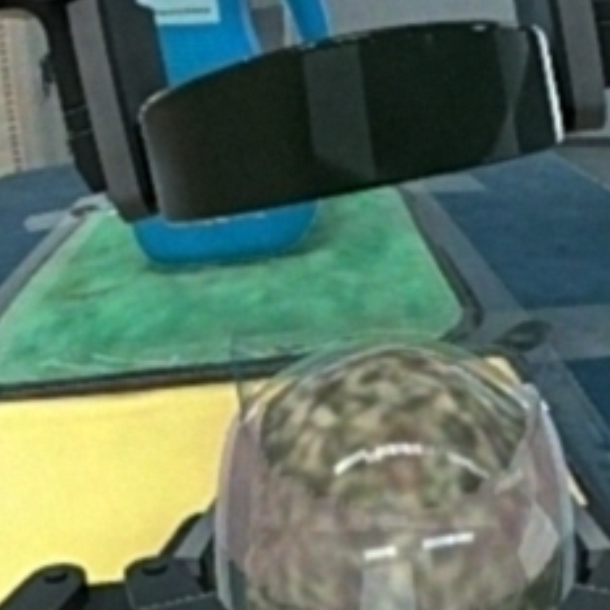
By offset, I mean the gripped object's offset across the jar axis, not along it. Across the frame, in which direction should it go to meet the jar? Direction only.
right
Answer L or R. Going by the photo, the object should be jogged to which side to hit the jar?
R
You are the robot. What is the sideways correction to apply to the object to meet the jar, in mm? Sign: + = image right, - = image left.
+4 mm
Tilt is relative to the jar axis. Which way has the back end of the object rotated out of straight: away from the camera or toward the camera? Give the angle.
Away from the camera, 11°
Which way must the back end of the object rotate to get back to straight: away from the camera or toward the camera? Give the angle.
Toward the camera, 11°
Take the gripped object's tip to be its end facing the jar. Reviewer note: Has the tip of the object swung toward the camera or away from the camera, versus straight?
The tip has swung 11° toward the camera.
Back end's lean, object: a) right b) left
b
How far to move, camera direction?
2 mm away from the camera.
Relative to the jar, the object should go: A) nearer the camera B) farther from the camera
B
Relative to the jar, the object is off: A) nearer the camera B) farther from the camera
A
